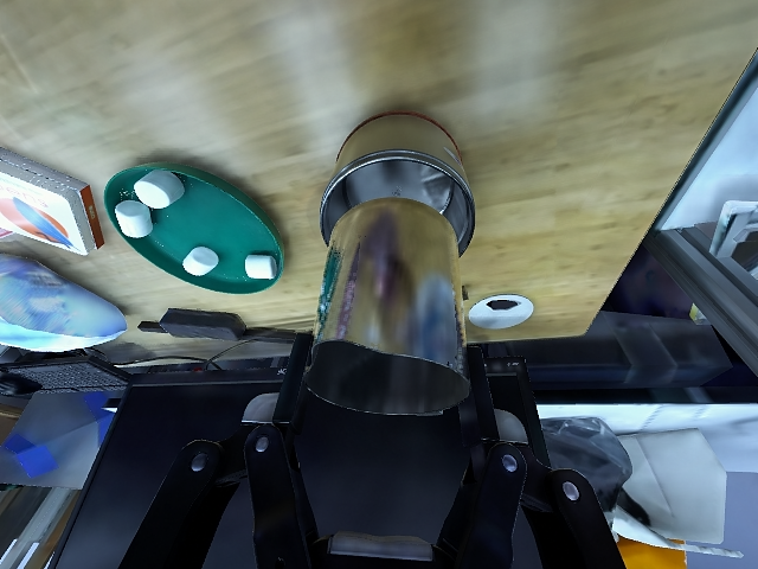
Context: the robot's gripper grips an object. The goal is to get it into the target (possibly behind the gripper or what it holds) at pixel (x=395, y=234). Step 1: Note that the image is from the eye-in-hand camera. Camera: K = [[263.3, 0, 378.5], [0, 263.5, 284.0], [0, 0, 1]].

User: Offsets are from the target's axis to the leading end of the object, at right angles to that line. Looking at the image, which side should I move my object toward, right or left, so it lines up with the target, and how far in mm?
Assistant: Right, 2 mm
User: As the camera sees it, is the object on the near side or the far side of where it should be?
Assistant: the near side
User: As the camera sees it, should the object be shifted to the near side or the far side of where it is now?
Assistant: the far side
